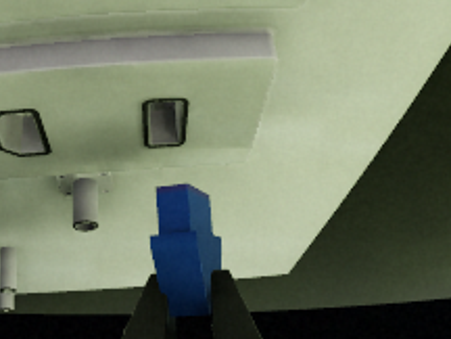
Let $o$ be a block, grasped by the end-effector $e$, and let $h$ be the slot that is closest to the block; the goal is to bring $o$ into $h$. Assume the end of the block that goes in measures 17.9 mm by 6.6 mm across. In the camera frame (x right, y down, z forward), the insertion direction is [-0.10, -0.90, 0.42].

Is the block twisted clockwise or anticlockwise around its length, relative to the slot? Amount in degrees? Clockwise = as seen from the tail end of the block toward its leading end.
21° anticlockwise
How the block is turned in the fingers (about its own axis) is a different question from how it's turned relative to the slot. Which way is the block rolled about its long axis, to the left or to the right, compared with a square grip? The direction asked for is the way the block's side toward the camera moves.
Left
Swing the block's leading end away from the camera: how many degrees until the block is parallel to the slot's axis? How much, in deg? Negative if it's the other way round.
15
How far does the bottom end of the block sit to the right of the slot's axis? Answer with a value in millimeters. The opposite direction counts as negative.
2.9
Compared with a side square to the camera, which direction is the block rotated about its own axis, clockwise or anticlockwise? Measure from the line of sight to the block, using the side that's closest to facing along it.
Anticlockwise
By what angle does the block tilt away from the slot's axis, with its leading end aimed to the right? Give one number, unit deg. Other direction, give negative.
1
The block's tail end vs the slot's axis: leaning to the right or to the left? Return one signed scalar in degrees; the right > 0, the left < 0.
-1
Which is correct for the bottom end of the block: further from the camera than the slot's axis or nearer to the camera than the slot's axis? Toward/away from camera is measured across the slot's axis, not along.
Nearer
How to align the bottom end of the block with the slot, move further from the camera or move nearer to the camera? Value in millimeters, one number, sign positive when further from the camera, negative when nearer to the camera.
12.0
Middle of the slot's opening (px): (165,124)
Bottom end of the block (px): (184,191)
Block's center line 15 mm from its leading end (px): (189,262)
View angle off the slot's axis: 58°
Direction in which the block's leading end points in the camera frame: [-0.08, -0.98, 0.16]
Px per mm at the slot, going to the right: 4.0
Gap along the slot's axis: 24.2 mm
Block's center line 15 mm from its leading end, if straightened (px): (191,259)
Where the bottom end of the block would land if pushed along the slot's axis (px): (174,96)
